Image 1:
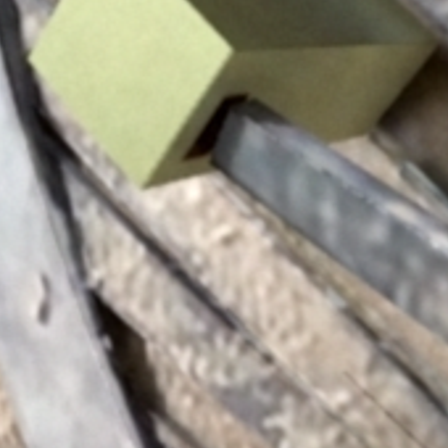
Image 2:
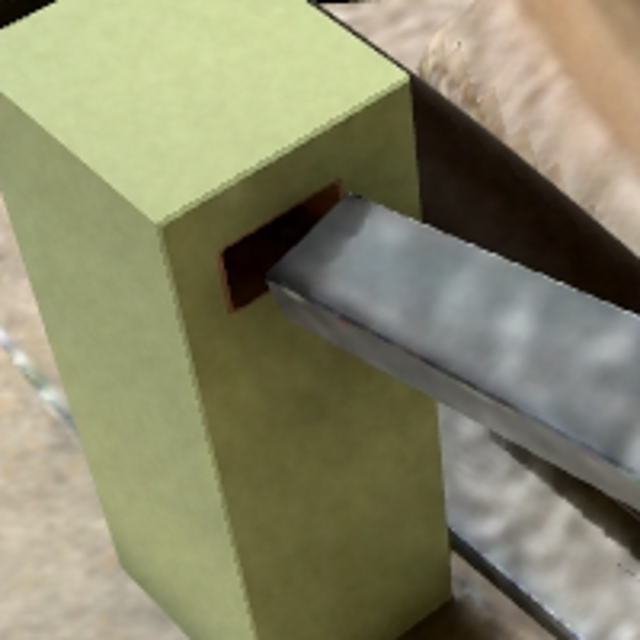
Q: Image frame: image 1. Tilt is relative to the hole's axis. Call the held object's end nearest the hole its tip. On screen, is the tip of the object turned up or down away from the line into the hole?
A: down
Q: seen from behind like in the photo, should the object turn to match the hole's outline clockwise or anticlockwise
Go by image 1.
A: clockwise
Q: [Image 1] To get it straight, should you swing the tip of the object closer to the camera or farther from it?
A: closer
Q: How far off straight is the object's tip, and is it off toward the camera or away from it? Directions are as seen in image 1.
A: 7°, away from the camera
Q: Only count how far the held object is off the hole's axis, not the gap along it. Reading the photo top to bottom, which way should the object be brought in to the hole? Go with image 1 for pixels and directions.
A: Toward the bottom
